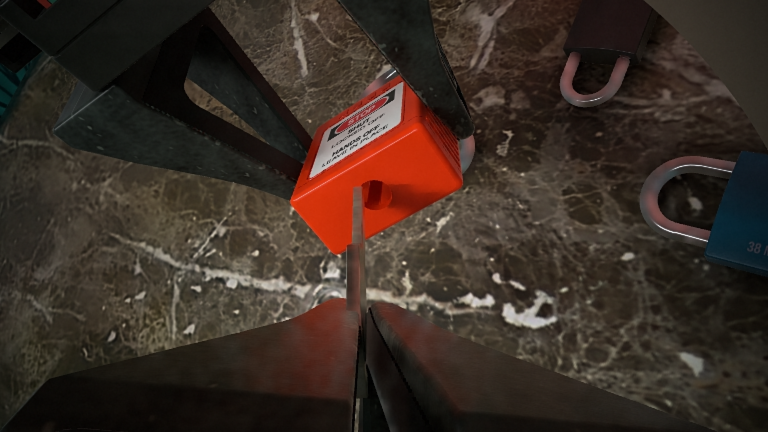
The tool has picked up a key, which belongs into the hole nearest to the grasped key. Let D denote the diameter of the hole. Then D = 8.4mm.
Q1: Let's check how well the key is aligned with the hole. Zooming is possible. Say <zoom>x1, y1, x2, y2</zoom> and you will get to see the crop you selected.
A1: <zoom>260, 150, 410, 300</zoom>
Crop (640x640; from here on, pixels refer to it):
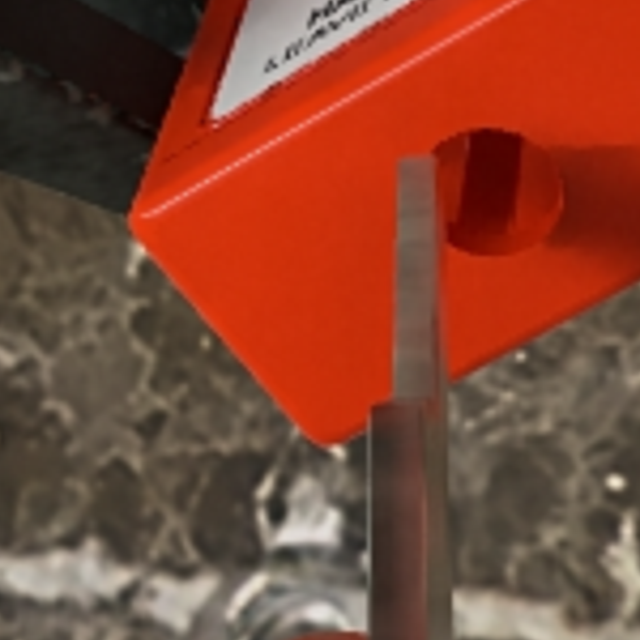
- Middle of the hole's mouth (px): x=489, y=193
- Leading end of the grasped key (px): x=423, y=189
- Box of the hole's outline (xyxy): [417, 127, 563, 256]
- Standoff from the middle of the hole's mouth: 4 mm
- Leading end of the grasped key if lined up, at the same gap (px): x=485, y=224
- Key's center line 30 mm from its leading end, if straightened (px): x=366, y=515
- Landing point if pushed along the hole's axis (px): x=428, y=158
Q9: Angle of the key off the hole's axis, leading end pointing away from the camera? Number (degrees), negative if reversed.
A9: 1
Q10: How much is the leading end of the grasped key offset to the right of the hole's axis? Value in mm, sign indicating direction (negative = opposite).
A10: -4
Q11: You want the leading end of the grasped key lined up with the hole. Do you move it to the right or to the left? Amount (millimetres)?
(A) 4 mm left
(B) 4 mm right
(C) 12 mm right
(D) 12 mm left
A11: B
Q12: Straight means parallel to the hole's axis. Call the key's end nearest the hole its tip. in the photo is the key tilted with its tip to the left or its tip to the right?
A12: left
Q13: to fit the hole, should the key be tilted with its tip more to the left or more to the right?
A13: right
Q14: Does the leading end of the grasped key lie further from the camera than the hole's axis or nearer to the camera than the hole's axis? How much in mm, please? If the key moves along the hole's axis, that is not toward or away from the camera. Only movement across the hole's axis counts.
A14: Nearer, 2 mm
